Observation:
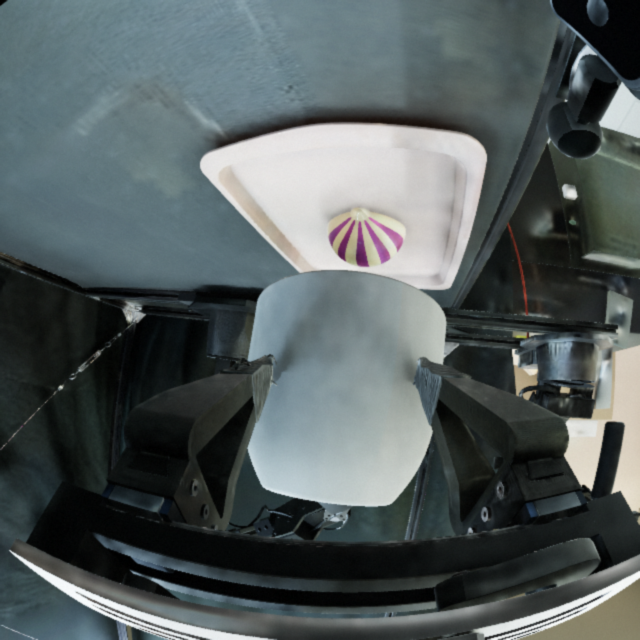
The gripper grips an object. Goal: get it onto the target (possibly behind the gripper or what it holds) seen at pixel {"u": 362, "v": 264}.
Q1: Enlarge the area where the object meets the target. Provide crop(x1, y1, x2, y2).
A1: crop(150, 160, 460, 470)
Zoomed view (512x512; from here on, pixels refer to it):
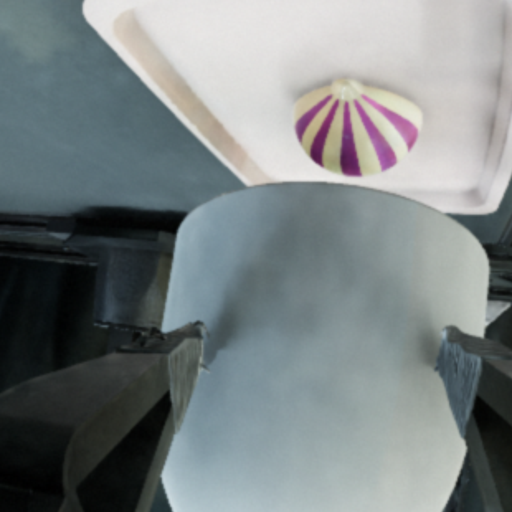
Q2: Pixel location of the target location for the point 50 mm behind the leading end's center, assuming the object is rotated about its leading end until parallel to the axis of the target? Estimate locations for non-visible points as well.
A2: (315, 392)
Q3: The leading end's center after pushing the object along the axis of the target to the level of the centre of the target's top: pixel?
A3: (342, 171)
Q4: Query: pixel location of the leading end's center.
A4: (331, 267)
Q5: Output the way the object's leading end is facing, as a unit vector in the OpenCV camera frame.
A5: [0.14, -0.89, 0.43]
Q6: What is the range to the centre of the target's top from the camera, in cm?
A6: 23.1 cm
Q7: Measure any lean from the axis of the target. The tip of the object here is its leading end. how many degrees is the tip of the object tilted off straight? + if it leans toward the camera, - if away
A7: -15°
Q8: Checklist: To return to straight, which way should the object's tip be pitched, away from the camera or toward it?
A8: The tip should be pitched 15° toward the camera.
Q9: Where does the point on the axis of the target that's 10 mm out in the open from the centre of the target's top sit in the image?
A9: (349, 194)
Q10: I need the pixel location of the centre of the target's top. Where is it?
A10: (351, 172)
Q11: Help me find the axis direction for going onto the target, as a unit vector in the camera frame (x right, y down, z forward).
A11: [0.13, -0.97, 0.18]
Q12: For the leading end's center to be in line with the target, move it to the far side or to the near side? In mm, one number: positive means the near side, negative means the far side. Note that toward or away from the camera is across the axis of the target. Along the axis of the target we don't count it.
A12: 0.1
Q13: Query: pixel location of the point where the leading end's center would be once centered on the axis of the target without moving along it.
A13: (341, 268)
